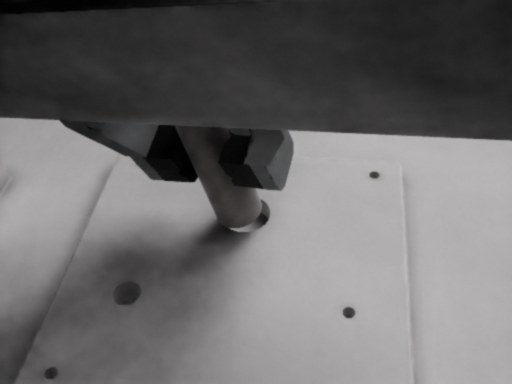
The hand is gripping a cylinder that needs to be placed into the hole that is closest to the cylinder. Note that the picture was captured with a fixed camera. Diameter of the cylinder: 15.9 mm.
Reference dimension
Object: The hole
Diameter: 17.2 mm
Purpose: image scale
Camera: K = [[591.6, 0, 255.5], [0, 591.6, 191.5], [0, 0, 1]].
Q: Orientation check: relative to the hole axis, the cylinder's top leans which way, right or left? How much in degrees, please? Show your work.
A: Lower end at (239,210)
30 mm back along its center line: (213,148)
If it were straight, that would be at (232,142)
The difference has a component of 19.2 px left
At about 3.28 px/mm, that's 19.2 / 3.28 = 5.9 mm
Its top leans asin(5.9 / 30) = 11° that way, so its lower end points right
So: Left, 11 degrees
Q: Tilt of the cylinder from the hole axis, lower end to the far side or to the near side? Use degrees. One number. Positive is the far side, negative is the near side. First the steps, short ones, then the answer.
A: Lower end at (239,210)
30 mm back along its center line: (213,148)
If it were straight, that would be at (232,142)
The difference has a component of 2.1 px to the near side
At about 2.1 px/mm, that's 2.1 / 2.1 = 1.0 mm
Its top leans asin(1.0 / 30) = 2° that way, so its lower end points to the far side
So: 2
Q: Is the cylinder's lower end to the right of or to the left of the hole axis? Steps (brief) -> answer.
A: Lower end at (239,210), hole at (245,213)
Gap along the axis ≈ 5.6 mm
Pushed straight in, it lands at (240,221)
Its miss has a component of 5.3 px left
Scale that way ≈ 2.86 px/mm
Offset = 5.3 / 2.86 = 1.9 mm
So: Left
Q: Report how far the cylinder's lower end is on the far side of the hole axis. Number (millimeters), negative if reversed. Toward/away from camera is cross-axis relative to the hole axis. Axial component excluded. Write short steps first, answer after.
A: Lower end at (239,210), hole at (245,213)
Gap along the axis ≈ 5.6 mm
Pushed straight in, it lands at (240,221)
Its miss has a component of 8.0 px to the near side
Scale that way ≈ 2.08 px/mm
Offset = 8.0 / 2.08 = 3.8 mm
So: -3.8
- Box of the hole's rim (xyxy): [220, 196, 269, 231]
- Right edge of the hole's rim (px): (269,210)
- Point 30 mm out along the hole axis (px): (239,148)
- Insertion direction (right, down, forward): [0.05, 0.71, 0.70]
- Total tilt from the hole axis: 11 degrees
